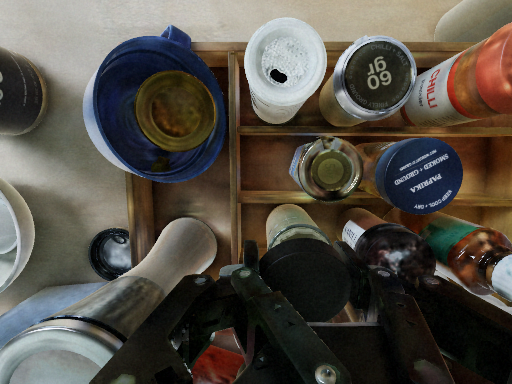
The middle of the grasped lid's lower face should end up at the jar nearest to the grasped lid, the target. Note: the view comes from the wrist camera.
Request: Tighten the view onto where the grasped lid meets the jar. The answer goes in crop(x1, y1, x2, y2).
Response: crop(220, 140, 410, 330)
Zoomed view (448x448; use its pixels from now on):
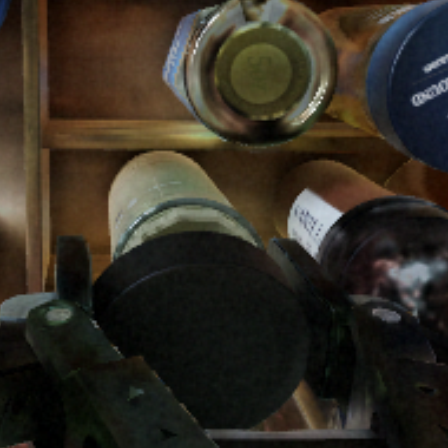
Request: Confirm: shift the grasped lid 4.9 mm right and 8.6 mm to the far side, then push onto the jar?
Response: No. Swing the grasped lid's rear end 15° to the near side, pivoting on its leading end. Then make that move, and push it straight on.
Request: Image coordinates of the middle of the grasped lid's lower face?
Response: [187, 323]
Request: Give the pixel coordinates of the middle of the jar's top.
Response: [194, 287]
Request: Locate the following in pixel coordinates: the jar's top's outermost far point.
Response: [218, 355]
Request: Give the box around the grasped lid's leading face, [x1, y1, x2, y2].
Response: [80, 230, 294, 406]
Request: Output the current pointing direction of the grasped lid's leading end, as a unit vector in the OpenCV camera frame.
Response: [-0.06, -0.37, 0.93]
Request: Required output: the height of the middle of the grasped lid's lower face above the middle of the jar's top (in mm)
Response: 37.9
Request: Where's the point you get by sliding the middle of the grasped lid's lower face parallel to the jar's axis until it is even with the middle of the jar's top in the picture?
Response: [169, 266]
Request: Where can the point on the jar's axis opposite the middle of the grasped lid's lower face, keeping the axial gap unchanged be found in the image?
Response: [219, 350]
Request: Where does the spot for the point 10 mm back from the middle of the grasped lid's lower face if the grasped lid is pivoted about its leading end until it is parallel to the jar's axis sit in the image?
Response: [193, 344]
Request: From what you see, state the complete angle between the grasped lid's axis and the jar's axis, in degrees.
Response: 15
